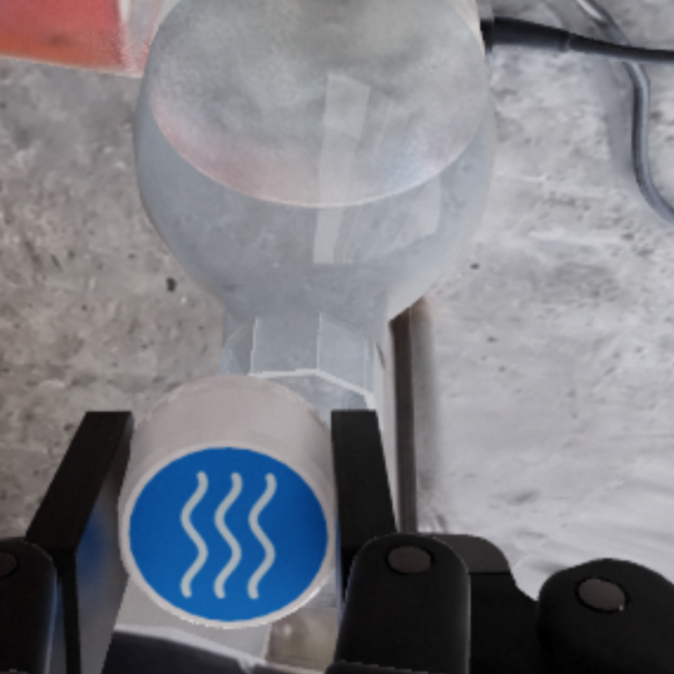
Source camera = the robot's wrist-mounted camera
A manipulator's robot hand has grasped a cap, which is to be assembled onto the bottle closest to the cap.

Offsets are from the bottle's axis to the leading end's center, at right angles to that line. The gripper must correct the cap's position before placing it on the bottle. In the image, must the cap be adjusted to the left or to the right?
To the right
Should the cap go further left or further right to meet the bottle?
right
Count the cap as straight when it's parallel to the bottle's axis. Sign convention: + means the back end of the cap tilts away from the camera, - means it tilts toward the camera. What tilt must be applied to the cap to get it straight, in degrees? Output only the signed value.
+27.3
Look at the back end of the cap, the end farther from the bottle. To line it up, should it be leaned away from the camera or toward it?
Away
